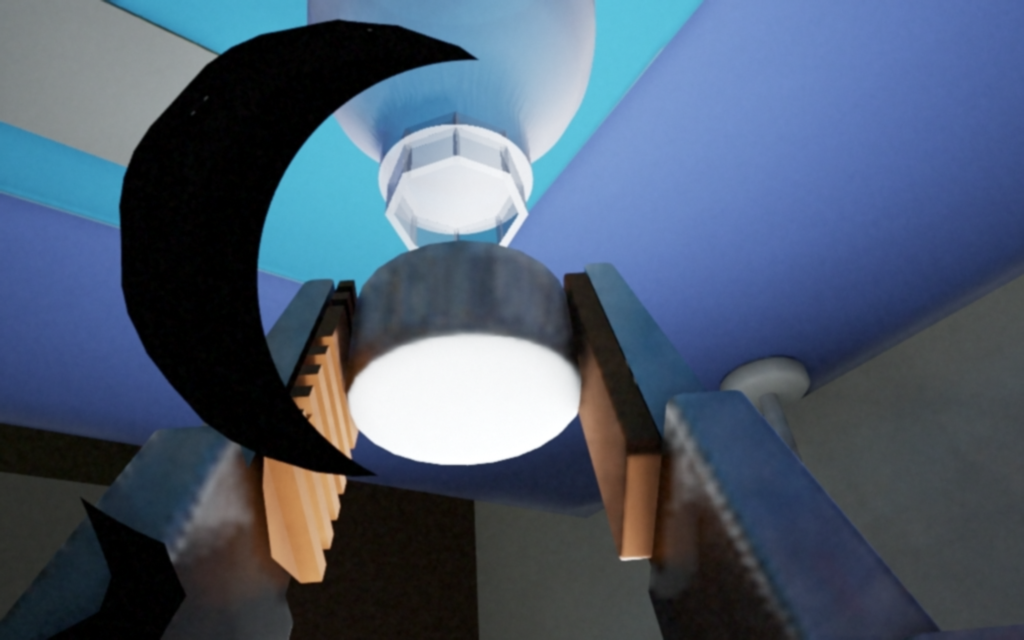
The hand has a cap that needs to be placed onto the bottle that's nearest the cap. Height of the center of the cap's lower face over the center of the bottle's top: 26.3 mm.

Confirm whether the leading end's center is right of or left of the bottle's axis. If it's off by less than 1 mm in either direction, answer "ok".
ok
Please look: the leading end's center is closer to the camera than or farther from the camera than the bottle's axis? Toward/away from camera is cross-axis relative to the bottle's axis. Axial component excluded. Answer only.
Closer
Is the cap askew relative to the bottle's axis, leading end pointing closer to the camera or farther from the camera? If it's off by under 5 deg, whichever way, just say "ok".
ok
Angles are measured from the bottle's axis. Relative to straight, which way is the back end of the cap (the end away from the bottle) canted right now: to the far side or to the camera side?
Camera side
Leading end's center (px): [463, 314]
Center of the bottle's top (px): [457, 214]
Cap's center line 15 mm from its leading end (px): [466, 403]
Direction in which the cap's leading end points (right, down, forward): [-0.08, -0.75, 0.65]
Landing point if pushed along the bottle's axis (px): [459, 191]
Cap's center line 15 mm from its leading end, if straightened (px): [465, 407]
